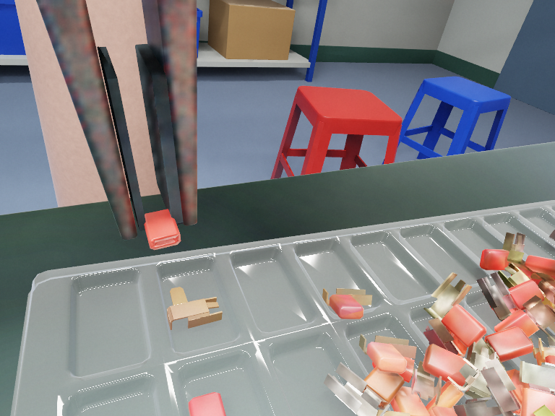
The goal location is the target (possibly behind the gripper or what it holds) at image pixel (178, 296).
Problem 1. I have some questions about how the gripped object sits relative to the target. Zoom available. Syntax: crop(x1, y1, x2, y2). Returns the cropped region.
crop(100, 180, 250, 330)
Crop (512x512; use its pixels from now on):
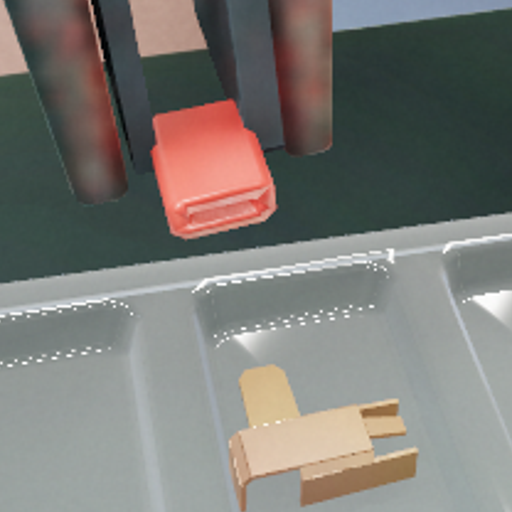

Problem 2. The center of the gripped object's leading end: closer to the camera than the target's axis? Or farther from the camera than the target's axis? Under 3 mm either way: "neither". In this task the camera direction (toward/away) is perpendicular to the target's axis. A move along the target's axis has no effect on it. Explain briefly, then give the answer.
Leading end at (212, 186), target at (268, 397)
Gap along the axis ≈ 26.1 mm
Pushed straight on, it lands at (219, 408)
Its miss has a component of 7.4 px closer to the camera
Scale that way ≈ 8.25 px/mm
Offset = 7.4 / 8.25 = 0.9 mm
So: neither

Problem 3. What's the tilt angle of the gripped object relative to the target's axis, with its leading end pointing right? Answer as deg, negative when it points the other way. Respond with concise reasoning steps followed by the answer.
Leading end at (212, 186)
10 mm back along its center line: (196, 88)
If it were straight, that would be at (209, 84)
The difference has a component of 13.3 px left
At about 13.77 px/mm, that's 13.3 / 13.77 = 1.0 mm
Its tail end leans asin(1.0 / 10) = 6° that way, so its leading end points right
So: 6

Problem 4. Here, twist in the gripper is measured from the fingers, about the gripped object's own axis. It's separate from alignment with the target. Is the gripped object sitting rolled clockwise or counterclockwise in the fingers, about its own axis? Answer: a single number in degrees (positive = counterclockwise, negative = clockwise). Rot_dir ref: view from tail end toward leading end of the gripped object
-1

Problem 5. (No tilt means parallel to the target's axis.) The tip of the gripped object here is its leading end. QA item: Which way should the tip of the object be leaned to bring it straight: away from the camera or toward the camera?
The tip should be leaned 3° toward the camera.

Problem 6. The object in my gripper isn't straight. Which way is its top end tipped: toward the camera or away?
Toward the camera.

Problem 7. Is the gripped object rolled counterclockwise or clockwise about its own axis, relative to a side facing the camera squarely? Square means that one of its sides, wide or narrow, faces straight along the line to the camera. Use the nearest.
Counterclockwise
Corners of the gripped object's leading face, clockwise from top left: (150, 154), (248, 133), (278, 219), (173, 244)
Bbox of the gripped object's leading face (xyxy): [150, 133, 278, 244]
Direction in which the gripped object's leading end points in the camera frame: [-0.06, 0.78, 0.62]
